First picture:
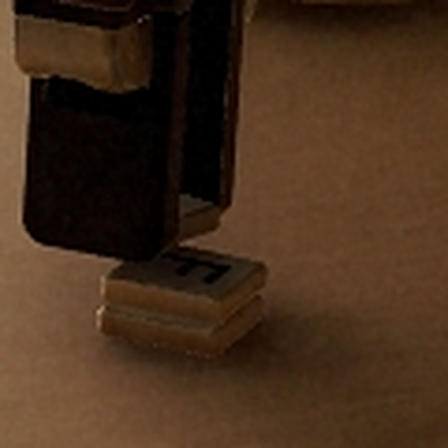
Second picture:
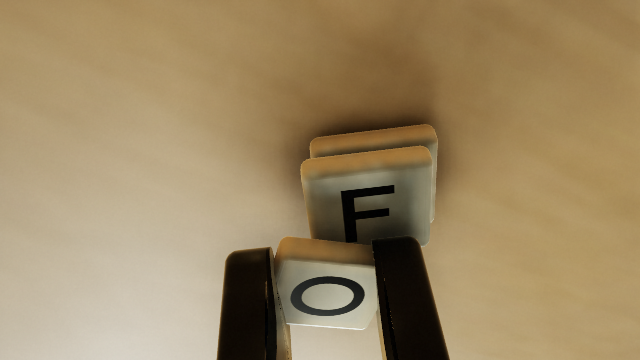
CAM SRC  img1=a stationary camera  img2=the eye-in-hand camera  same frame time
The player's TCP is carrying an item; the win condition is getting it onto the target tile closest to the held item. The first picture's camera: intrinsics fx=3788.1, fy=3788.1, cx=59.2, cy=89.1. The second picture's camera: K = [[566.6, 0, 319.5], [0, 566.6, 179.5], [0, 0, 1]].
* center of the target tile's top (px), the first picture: [185, 268]
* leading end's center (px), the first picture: [132, 230]
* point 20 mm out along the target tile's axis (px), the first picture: [194, 135]
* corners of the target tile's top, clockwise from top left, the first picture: [98, 275], [151, 236], [271, 261], [221, 301]
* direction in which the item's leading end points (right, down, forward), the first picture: [-0.02, 0.96, 0.28]
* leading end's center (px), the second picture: [326, 275]
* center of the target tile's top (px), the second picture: [370, 215]
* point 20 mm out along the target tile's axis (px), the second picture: [391, 330]
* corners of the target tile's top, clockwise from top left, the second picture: [299, 175], [435, 159], [431, 249], [314, 262]
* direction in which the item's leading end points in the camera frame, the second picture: [-0.06, -0.70, 0.72]
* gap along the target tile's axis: 1.0 mm
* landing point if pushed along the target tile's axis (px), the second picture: [325, 271]
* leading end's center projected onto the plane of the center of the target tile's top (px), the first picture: [131, 236]

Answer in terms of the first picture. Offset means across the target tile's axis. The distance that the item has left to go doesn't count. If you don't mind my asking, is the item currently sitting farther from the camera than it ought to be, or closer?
farther

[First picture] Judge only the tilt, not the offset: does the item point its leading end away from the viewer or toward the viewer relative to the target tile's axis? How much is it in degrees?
1.3 deg toward

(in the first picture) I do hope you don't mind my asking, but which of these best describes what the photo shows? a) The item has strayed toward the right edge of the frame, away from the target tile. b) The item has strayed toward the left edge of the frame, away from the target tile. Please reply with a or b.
b

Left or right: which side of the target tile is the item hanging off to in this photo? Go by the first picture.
left

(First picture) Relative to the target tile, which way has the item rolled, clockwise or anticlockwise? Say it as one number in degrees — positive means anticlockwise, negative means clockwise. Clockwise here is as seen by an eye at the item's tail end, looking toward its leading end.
-19.7

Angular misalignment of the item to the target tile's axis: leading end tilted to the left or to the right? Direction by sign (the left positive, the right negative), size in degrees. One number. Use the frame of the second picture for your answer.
-0.4
